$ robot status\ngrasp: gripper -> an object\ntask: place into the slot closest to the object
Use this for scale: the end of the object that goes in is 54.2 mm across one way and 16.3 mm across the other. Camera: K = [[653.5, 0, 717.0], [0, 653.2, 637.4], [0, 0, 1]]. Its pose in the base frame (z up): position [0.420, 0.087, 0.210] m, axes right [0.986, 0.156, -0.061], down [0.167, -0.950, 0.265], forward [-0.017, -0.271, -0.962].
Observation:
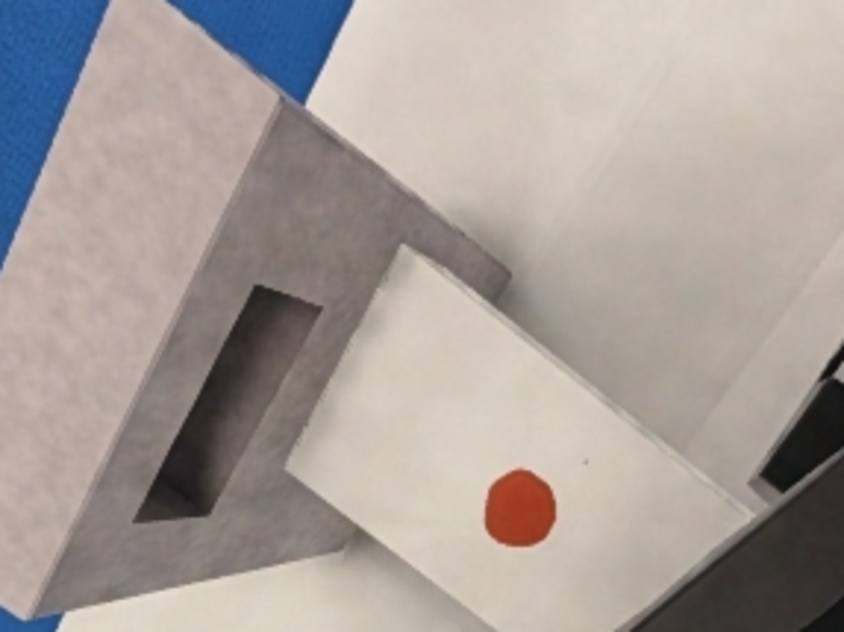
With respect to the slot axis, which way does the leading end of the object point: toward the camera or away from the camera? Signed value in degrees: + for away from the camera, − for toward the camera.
3.6
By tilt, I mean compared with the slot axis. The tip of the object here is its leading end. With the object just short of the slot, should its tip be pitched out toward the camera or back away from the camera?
Out toward the camera
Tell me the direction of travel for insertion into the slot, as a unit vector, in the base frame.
[-0.87, 0.49, 0.00]
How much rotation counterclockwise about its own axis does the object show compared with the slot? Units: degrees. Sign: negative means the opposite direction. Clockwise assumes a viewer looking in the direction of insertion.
1.0
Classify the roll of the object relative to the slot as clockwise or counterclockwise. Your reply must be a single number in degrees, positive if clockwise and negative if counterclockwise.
-1.0
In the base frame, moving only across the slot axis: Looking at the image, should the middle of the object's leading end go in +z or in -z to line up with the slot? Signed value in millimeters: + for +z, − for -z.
7
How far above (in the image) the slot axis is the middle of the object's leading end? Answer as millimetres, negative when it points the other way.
26
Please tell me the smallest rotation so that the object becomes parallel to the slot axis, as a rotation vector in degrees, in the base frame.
[2, 3, -1]
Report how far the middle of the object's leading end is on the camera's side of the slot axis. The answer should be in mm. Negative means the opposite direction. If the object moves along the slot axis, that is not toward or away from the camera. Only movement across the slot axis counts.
2
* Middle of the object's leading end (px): [363, 366]
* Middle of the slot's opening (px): [229, 413]
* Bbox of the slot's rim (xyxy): [131, 283, 323, 524]
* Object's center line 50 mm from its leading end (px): [546, 509]
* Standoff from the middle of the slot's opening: 15 mm
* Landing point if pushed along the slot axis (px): [304, 320]
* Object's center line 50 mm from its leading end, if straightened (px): [548, 511]
